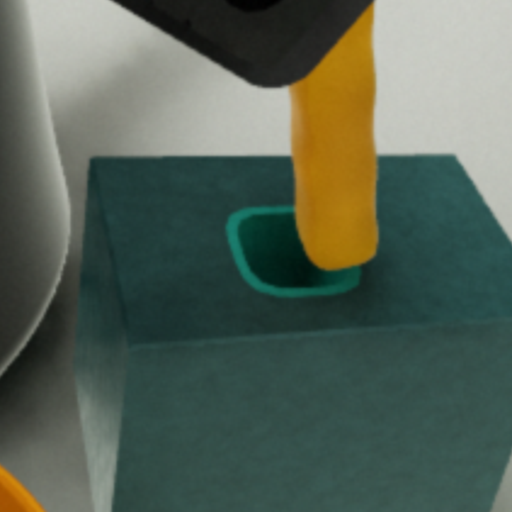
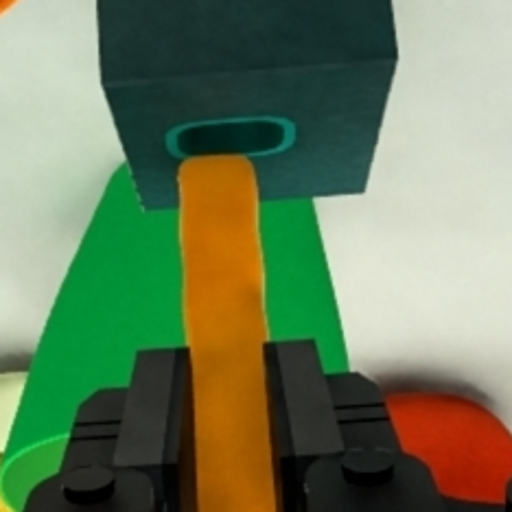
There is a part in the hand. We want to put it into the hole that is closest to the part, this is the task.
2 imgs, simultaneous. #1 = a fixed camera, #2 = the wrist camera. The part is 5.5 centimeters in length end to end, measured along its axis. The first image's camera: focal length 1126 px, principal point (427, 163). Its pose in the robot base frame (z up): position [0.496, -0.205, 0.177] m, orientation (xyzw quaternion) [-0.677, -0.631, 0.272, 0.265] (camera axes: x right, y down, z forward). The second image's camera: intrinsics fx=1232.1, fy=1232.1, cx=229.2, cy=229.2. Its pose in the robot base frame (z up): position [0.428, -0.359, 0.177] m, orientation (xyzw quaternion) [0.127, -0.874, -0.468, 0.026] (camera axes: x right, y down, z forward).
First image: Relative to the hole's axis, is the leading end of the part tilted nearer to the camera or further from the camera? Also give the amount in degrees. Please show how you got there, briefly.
If it were straight, the part would be seen about 54° from end-on
It's seen about 49° from end-on
Its tail end leans 54 - 49 = 5° nearer to the camera, so its leading end points further from the camera
Final answer: 5 deg further
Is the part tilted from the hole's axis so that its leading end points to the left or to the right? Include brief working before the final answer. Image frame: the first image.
Leading end at (337, 244)
20 mm back along its center line: (332, 114)
If it were straight, that would be at (367, 110)
The difference has a component of 33.5 px to the left
At about 8.48 px/mm, that's 33.5 / 8.48 = 4.0 mm
Its tail end leans asin(4.0 / 20) = 12° that way, so its leading end points to the right
Final answer: right
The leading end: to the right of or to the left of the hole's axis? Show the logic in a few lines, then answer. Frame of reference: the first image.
Leading end at (337, 244), hole at (293, 248)
Gap along the axis ≈ 2.5 mm
Pushed straight in, it lands at (333, 259)
Its miss has a component of 42.1 px to the right
Scale that way ≈ 7.76 px/mm
Offset = 42.1 / 7.76 = 5.4 mm
Final answer: right
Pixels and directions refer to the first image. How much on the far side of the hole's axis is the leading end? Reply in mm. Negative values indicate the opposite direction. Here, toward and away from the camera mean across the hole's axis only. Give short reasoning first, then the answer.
The first image: leading end at (337, 244), hole at (293, 248)
The second image: leading end at (215, 167), hole at (230, 139)
Let g be the gap along the axis, d the offset away from the first image's camera, and s the offset to the right in the first image
s ≈ 5.4 mm
In the first image it looks 1.6 mm out along the axis: 0.8 g + 0.6 d - 0.01 s = 1.6
In the second image it looks -2.5 mm across the axis (right is positive): 0.92 d - 0.39 s = -2.5
Solving: g = 2.4 mm, d = -0.4 mm
Final answer: -0.4
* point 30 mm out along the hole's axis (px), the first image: (334, 42)
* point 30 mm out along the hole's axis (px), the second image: (246, 343)
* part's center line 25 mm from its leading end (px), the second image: (225, 321)
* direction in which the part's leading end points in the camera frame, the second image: [-0.06, -0.88, 0.48]
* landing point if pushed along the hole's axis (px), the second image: (214, 151)
